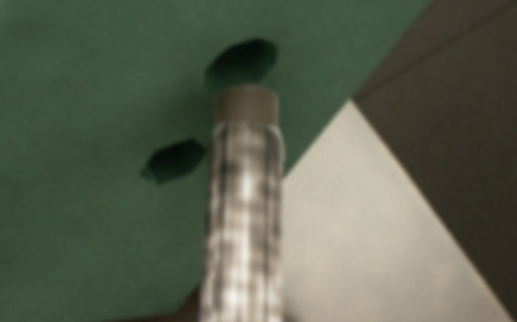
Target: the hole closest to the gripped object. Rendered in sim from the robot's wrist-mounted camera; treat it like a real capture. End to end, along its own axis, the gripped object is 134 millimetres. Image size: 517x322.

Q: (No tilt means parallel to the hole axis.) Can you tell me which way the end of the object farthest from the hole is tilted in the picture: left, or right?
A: Left

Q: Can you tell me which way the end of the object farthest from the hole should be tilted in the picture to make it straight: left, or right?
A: Right

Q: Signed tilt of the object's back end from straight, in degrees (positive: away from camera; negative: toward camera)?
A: +7°

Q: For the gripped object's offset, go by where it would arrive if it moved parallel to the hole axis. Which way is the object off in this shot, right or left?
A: It's off to the left.

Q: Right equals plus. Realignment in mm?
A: 0.9 mm

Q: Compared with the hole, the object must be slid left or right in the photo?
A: Right

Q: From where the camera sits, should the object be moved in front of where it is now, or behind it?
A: in front

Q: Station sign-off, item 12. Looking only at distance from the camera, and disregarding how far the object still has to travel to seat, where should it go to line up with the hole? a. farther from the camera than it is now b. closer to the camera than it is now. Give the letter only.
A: b

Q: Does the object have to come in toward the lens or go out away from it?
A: in
